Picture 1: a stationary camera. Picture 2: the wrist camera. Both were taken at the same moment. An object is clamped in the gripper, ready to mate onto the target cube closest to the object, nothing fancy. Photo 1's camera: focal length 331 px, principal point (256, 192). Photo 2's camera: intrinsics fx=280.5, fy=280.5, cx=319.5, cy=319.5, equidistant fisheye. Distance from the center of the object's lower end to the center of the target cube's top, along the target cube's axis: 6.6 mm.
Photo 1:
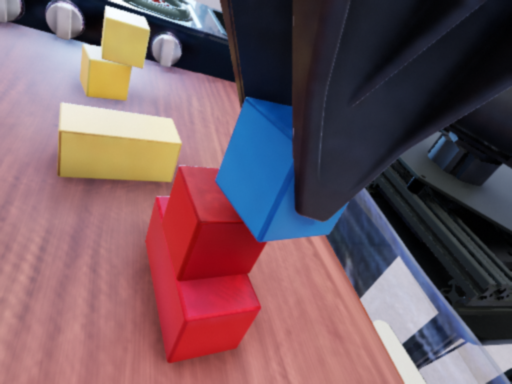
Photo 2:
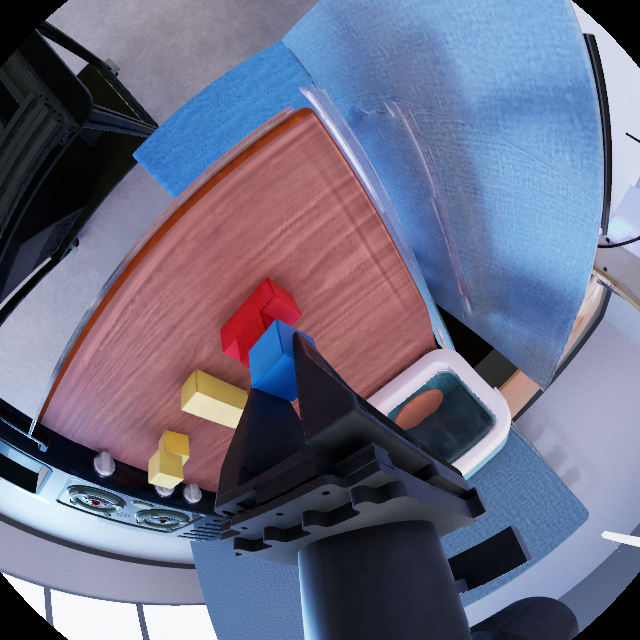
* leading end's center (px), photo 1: (270, 208)
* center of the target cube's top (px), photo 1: (228, 192)
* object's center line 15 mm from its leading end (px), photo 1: (289, 168)
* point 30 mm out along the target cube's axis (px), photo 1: (259, 116)
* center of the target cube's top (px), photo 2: (271, 358)
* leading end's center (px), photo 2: (280, 344)
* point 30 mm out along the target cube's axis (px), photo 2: (282, 392)
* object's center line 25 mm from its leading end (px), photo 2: (287, 374)
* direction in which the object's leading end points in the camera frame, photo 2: [-0.25, -0.58, 0.77]
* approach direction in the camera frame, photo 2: [-0.34, -0.54, 0.77]
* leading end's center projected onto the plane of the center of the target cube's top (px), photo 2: (278, 338)
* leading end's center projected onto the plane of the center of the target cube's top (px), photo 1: (263, 222)

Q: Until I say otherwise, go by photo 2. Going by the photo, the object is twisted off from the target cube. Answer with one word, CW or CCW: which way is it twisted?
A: CCW

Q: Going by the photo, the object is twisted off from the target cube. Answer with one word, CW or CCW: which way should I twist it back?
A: CW

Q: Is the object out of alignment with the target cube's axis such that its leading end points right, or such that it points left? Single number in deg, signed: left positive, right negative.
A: -5.3

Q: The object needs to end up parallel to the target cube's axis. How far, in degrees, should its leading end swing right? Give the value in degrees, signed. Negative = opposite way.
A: -5.3

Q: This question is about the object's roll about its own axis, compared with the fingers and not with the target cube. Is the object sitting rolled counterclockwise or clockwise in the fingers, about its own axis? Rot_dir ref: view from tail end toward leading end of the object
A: counterclockwise

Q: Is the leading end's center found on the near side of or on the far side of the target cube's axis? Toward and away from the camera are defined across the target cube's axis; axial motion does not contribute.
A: near side

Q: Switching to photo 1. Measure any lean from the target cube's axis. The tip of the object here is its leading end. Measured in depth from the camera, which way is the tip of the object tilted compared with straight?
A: Toward the camera

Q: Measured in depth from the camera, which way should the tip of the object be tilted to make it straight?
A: Away from the camera
